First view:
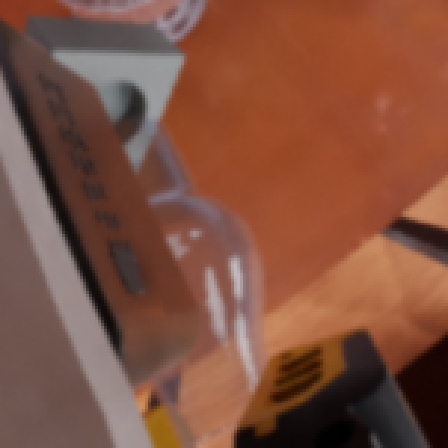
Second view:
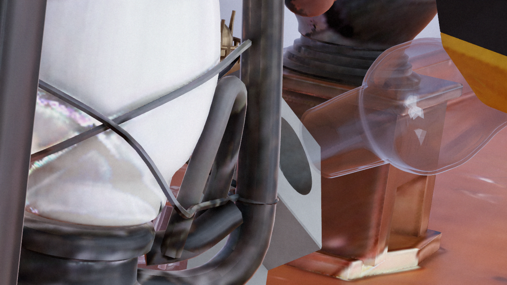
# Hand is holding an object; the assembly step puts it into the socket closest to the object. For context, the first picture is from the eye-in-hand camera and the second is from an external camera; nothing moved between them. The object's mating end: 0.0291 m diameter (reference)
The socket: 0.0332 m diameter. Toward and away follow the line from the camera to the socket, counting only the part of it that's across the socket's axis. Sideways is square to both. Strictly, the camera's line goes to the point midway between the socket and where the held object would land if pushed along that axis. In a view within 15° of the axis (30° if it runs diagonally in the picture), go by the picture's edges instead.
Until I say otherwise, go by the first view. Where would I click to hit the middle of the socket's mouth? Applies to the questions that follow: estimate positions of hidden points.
(105, 121)

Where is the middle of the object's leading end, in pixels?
(127, 141)

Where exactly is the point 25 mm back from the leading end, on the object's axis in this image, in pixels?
(150, 205)

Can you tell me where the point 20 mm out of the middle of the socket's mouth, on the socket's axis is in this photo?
(132, 158)

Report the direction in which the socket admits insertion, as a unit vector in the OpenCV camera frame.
[-0.49, -0.59, 0.64]

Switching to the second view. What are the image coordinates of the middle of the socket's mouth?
(290, 154)

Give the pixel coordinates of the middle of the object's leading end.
(321, 143)

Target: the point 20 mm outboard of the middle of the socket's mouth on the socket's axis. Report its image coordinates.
(336, 135)

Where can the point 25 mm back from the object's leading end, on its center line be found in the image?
(374, 124)

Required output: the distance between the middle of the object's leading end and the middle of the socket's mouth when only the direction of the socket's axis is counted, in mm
12.8

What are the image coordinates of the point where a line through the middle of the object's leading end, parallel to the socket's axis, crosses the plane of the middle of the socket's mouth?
(292, 155)

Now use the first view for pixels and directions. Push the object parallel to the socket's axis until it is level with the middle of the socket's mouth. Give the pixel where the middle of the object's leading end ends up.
(110, 118)

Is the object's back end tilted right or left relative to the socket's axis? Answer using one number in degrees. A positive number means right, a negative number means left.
-14.7

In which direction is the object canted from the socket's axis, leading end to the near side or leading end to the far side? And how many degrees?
4.5° to the near side
